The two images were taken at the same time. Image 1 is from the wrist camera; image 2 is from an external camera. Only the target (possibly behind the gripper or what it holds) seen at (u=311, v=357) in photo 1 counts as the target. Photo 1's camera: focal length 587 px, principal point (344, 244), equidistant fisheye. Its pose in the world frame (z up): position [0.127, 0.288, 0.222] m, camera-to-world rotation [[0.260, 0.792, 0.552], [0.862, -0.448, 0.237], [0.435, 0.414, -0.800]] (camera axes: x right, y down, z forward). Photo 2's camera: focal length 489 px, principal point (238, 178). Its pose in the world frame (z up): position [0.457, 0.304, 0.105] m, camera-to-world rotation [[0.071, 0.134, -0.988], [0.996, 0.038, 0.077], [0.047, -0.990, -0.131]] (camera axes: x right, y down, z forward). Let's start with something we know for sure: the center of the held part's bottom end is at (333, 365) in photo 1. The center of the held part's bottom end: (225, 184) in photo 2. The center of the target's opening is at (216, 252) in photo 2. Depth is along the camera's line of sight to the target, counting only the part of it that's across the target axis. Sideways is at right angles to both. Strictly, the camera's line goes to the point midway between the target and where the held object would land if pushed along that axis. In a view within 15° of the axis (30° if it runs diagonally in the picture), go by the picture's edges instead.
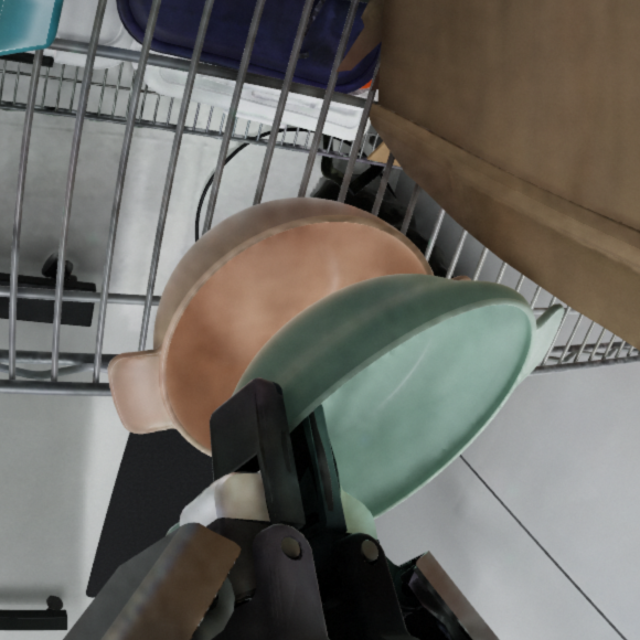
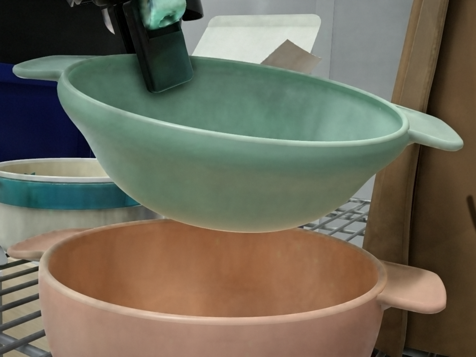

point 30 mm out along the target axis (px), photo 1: (345, 404)
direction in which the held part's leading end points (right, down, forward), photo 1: [-0.55, -0.57, 0.61]
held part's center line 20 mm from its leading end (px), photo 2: (231, 135)
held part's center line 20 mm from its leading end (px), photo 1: (366, 406)
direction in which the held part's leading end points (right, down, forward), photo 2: [-0.14, 0.92, 0.38]
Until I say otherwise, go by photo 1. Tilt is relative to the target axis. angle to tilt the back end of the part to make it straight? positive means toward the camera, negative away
+16°
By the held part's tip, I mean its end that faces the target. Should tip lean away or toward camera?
away
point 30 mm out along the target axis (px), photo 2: (219, 170)
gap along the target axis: 23 mm
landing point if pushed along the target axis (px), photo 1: (307, 330)
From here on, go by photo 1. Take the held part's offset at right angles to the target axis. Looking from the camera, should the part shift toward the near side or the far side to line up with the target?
Far side
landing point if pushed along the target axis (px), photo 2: (222, 243)
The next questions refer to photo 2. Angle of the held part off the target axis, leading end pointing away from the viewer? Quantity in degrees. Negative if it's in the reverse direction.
15
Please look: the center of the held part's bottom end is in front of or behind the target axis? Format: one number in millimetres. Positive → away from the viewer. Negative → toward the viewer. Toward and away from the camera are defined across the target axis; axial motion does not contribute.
13
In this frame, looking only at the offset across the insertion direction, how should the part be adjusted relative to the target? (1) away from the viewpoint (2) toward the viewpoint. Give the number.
2
